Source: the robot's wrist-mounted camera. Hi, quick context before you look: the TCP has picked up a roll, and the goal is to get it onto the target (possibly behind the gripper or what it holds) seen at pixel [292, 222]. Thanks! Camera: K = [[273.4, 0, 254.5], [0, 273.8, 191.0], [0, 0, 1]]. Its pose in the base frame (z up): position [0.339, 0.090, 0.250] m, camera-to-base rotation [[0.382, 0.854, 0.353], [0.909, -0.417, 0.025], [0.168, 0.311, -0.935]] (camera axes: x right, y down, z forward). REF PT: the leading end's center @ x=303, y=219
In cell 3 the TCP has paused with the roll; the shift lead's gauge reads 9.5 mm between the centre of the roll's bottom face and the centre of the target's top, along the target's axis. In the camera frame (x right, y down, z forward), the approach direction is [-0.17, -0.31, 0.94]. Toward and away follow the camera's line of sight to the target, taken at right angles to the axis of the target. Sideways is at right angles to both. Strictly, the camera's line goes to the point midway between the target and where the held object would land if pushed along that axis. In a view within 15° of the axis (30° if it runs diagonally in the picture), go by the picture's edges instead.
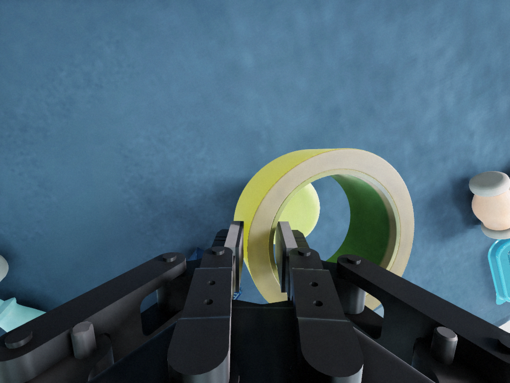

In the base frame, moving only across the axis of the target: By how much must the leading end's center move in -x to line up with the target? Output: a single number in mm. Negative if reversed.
-4
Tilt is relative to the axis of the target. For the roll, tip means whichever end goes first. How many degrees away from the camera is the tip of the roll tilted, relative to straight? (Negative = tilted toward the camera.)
6°
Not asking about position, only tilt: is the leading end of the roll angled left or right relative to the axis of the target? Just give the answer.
left
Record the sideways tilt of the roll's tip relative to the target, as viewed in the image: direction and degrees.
Left, 8°
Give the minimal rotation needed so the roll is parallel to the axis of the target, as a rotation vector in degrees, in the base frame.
[7, 8, 0]
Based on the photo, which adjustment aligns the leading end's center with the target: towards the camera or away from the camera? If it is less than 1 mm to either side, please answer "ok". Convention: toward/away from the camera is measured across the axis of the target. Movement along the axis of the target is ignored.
away
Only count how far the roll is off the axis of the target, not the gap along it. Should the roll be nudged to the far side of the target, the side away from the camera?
Yes
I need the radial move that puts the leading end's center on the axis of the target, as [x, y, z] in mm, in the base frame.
[3.7, -7.4, 0.0]
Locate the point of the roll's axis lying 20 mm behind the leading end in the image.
x=315, y=227
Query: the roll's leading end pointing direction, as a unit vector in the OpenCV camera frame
[-0.22, -0.14, 0.97]
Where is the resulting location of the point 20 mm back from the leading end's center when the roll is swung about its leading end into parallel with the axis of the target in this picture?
x=314, y=232
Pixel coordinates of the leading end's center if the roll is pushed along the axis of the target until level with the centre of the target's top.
x=299, y=214
